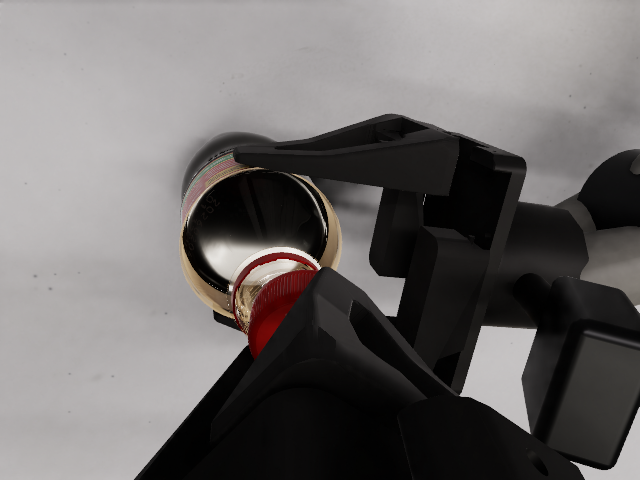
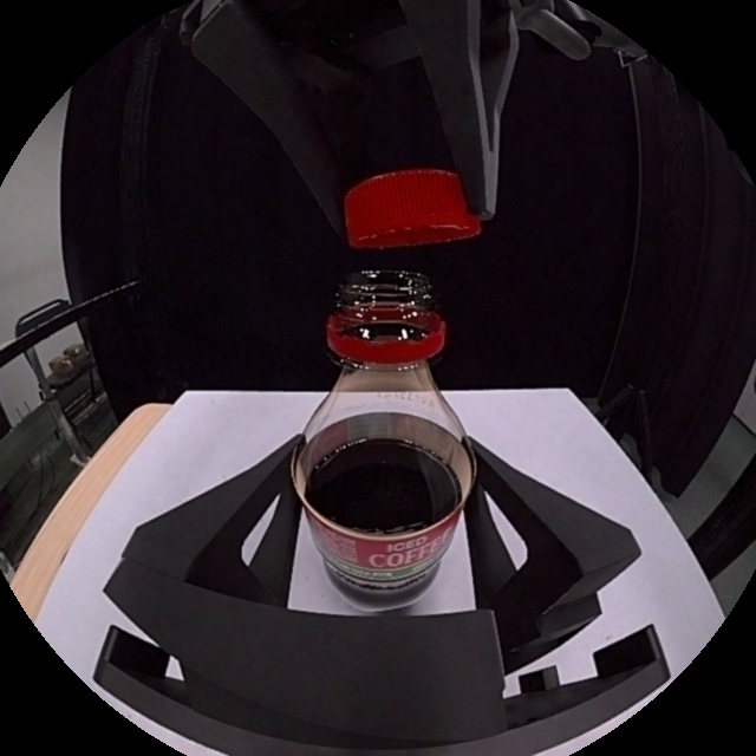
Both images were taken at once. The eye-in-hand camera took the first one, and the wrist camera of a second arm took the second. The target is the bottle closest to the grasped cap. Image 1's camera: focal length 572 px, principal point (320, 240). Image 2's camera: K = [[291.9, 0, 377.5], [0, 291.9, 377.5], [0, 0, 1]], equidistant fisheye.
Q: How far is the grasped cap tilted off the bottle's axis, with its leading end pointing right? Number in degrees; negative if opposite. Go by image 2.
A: +8

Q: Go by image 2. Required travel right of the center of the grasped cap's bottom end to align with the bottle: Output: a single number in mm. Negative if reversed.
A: -6.6

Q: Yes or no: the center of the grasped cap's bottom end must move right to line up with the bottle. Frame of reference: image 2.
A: No

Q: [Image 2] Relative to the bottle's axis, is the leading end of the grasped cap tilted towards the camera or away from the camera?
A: Towards

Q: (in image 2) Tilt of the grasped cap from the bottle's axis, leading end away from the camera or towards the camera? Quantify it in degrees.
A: 9° towards

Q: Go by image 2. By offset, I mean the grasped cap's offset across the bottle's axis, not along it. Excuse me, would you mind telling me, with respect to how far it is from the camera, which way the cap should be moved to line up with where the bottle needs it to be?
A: Farther from the camera

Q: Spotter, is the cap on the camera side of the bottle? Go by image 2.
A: Yes

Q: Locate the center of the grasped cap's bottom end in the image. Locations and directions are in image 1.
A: (305, 316)

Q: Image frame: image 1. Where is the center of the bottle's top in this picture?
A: (287, 319)

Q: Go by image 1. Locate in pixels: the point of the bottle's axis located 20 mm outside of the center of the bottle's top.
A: (299, 356)

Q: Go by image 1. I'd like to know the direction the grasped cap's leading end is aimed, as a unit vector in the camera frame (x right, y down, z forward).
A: [-0.02, -0.44, 0.90]

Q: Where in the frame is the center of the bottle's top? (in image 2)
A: (386, 277)

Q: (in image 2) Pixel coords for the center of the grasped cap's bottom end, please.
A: (415, 239)

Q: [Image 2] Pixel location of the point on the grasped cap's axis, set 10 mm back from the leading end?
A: (409, 198)

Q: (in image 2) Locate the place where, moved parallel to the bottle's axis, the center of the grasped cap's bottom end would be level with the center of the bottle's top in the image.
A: (414, 280)

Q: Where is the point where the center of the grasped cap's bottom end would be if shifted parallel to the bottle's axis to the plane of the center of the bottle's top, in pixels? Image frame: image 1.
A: (299, 300)

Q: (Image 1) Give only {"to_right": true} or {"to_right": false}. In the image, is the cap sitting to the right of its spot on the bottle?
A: {"to_right": true}

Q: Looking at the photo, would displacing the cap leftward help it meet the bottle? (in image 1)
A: Yes
